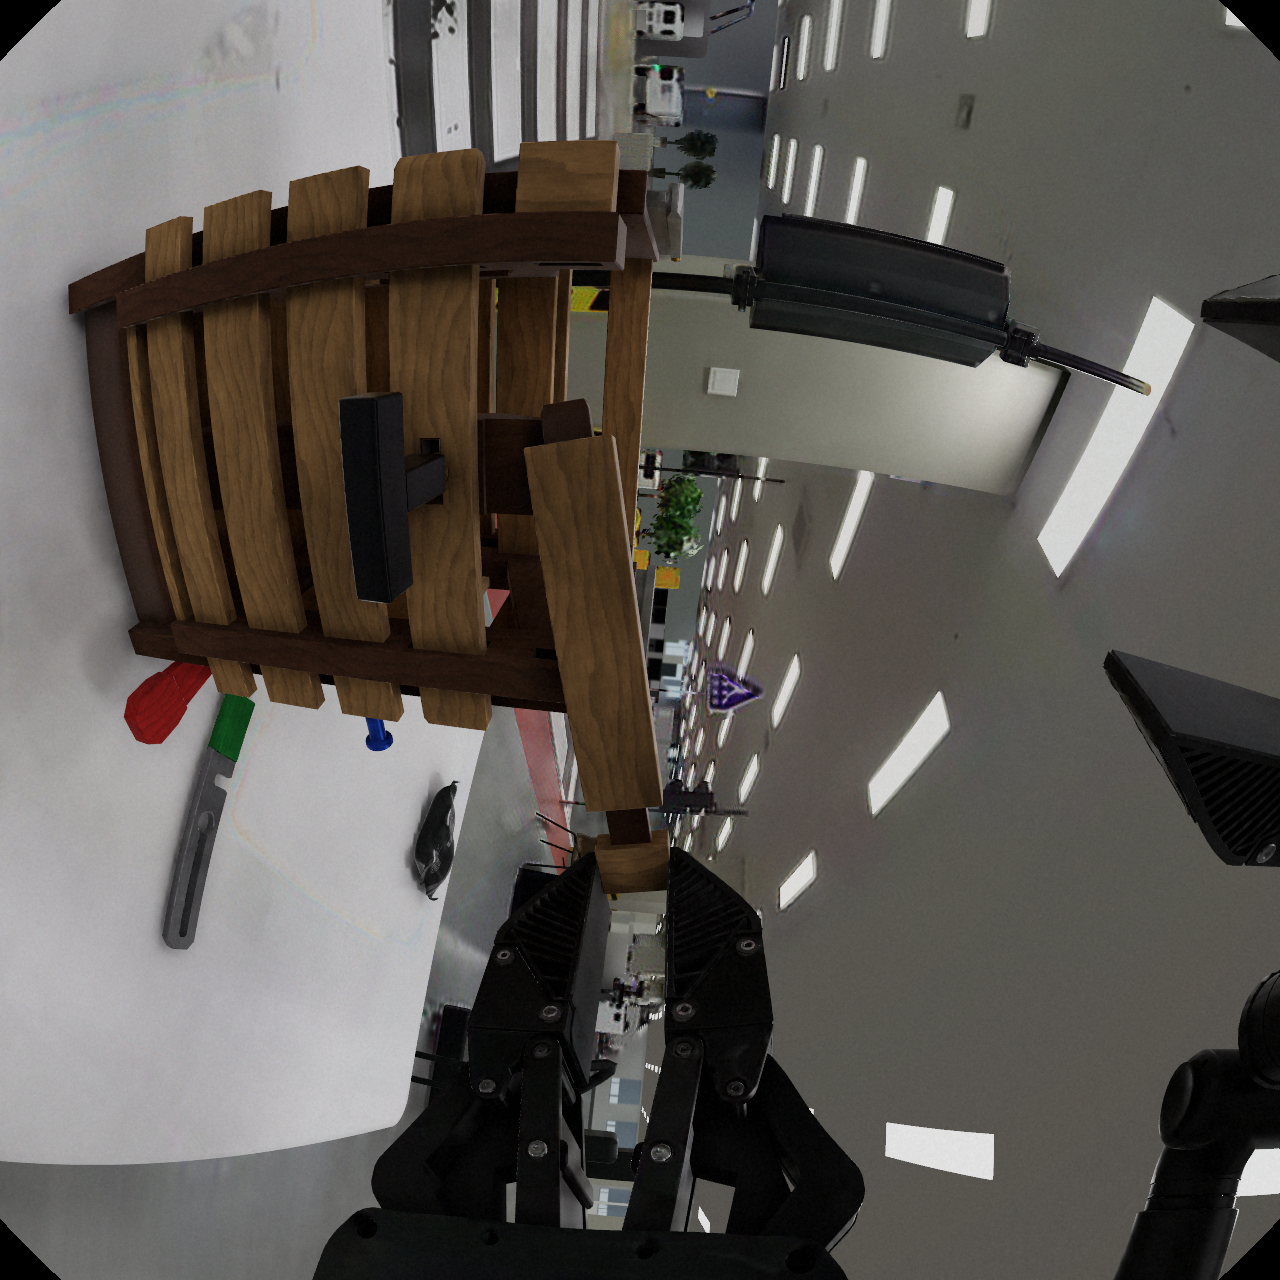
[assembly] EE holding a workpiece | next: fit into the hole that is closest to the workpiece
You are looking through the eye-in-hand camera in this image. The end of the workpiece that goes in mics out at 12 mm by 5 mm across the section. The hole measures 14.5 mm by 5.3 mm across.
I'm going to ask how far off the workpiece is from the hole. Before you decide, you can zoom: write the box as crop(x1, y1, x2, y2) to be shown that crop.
crop(330, 80, 810, 560)
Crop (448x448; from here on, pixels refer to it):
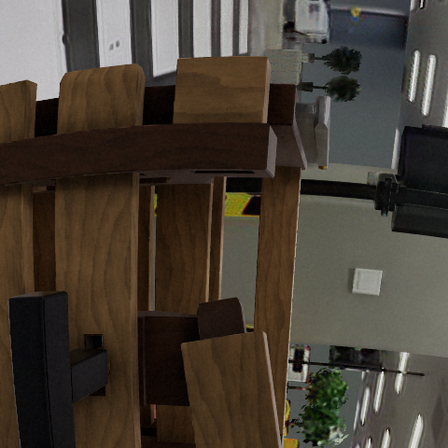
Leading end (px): [218, 300]
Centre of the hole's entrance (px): [222, 171]
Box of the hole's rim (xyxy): [191, 170, 252, 173]
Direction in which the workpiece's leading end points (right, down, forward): [-0.13, -0.95, -0.27]
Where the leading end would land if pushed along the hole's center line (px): [224, 173]
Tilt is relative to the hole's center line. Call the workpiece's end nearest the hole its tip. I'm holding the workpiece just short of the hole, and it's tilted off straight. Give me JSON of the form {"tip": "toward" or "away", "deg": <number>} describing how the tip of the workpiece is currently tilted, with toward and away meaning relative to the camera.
{"tip": "away", "deg": 15.5}
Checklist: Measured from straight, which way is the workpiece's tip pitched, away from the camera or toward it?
The tip is pitched 15.5° away from the camera.
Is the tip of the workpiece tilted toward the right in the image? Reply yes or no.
no
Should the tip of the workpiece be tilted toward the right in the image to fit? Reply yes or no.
yes
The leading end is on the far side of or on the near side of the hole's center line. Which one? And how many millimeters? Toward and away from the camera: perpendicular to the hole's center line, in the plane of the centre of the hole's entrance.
Can't tell exactly from this view: somewhere between 5.0 mm to the near side and 6.0 mm to the far side. A closer look or another angle would help.
